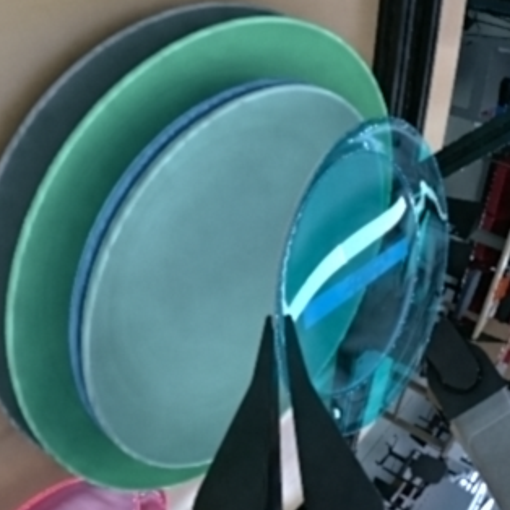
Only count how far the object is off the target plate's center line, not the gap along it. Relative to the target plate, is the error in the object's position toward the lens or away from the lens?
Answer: Away from the lens
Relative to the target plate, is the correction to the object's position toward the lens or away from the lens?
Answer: Toward the lens
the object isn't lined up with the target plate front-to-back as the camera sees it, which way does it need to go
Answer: forward, toward the camera
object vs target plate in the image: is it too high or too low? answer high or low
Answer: high
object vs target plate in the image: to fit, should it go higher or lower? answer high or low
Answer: low
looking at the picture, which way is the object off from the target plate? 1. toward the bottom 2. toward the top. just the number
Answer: 2
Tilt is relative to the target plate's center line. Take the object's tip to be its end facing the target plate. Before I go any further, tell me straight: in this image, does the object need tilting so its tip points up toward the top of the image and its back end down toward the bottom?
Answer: Yes
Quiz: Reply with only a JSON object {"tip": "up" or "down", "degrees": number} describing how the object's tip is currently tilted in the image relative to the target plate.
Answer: {"tip": "down", "degrees": 11.1}
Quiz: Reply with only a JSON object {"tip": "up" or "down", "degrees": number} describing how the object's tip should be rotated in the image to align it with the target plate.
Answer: {"tip": "up", "degrees": 11.1}
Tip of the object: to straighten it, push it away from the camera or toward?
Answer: Toward
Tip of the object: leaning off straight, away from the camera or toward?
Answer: Away
